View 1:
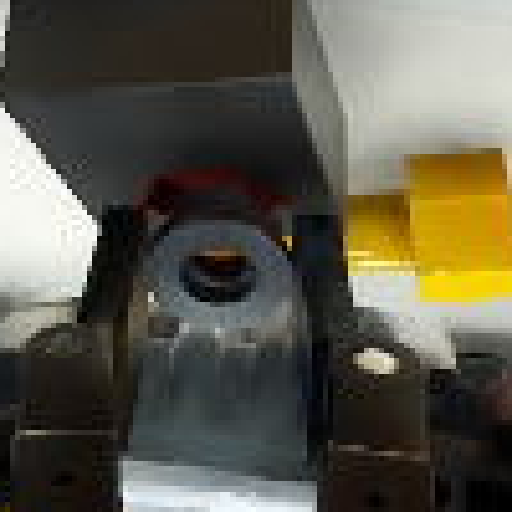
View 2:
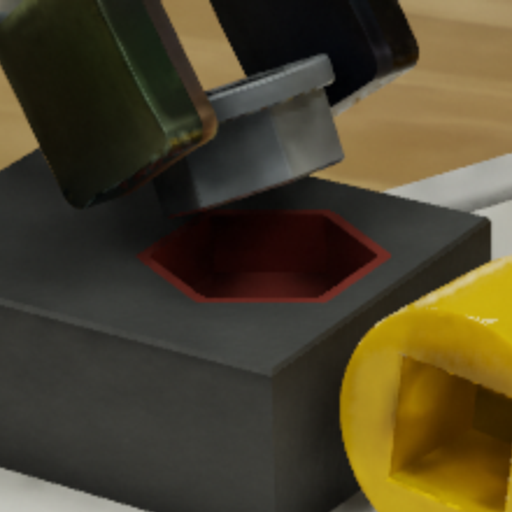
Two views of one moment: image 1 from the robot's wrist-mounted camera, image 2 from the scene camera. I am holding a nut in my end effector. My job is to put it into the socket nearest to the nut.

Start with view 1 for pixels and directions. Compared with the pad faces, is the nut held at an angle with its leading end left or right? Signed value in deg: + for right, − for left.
0
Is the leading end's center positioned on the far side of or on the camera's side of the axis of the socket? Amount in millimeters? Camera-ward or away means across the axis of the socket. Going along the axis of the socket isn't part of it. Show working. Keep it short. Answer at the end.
View 1: leading end at (218, 229), socket at (208, 202)
View 2: leading end at (255, 190), socket at (263, 255)
Let g be the gap along the axis, d the offset away from view 1's camera, and s the offset to the right in view 1
s ≈ 1.9 mm
In view 1 it looks 4.5 mm out along the axis: 0.91 g + 0.41 d = 4.5
In view 2 it looks 7.3 mm out along the axis: 0.91 g - 0.31 d + 0.28 s = 7.3
Solving: g = 6.4 mm, d = -3.2 mm
Answer: Camera's side, 3.2 mm
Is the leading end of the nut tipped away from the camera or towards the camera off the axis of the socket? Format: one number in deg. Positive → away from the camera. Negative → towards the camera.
27
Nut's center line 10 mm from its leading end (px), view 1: (217, 269)
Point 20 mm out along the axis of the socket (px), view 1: (202, 311)
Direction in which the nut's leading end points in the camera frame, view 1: [0.13, -0.60, 0.79]
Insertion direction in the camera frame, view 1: [0.11, -0.90, 0.43]
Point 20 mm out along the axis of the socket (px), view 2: (258, 88)
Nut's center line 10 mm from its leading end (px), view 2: (226, 104)
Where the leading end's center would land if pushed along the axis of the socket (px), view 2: (256, 242)
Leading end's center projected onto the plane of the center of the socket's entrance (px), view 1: (220, 195)
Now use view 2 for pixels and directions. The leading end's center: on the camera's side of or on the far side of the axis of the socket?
Far side
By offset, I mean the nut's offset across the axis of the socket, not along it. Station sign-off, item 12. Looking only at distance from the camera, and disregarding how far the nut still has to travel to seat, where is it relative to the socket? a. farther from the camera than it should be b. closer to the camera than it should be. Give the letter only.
a
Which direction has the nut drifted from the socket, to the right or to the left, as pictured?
It has drifted to the left.
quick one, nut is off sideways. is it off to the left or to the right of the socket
to the left
